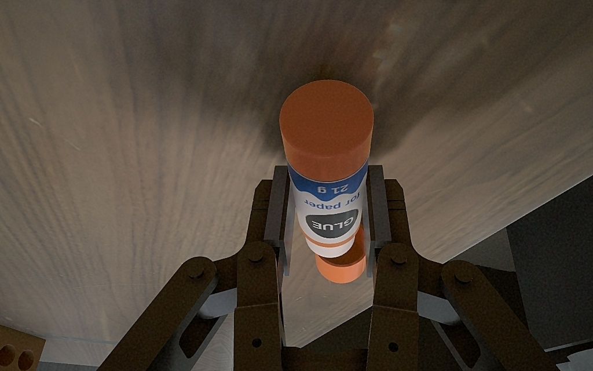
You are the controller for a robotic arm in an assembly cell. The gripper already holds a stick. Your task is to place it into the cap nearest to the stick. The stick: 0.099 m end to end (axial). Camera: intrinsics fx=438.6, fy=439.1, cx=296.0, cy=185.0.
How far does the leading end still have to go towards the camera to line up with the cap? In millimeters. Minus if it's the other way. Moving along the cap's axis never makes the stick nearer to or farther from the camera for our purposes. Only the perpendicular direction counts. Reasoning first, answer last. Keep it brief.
Leading end at (330, 233), cap at (341, 240)
Gap along the axis ≈ 4.2 mm
Pushed straight in, it lands at (330, 237)
Its miss has a component of 3.4 px further from the camera
Scale that way ≈ 1.82 px/mm
Offset = 3.4 / 1.82 = 1.9 mm
So: +1.9
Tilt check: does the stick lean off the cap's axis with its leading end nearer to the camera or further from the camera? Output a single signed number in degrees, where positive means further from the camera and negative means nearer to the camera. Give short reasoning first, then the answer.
Leading end at (330, 233)
50 mm back along its center line: (328, 189)
If it were straight, that would be at (328, 179)
The difference has a component of 9.4 px nearer to the camera
At about 2.15 px/mm, that's 9.4 / 2.15 = 4.4 mm
Its tail end leans asin(4.4 / 50) = 5° that way, so its leading end points further from the camera
So: +5
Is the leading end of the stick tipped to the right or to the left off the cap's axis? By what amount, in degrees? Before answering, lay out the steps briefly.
Leading end at (330, 233)
50 mm back along its center line: (328, 189)
If it were straight, that would be at (328, 179)
The difference has a component of 0.1 px to the right
At about 2.53 px/mm, that's 0.1 / 2.53 = 0.0 mm
Its tail end leans asin(0.0 / 50) = 0° that way
So: 0°
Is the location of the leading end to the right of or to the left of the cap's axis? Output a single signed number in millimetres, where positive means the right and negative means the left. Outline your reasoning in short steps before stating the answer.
Leading end at (330, 233), cap at (341, 240)
Gap along the axis ≈ 4.2 mm
Pushed straight in, it lands at (330, 237)
Its miss has a component of 11.2 px to the left
Scale that way ≈ 2.0 px/mm
Offset = 11.2 / 2.0 = 5.6 mm
So: -5.6
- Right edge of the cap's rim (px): (367, 241)
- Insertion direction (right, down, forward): [0.08, 0.52, 0.85]
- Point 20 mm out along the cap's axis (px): (341, 222)
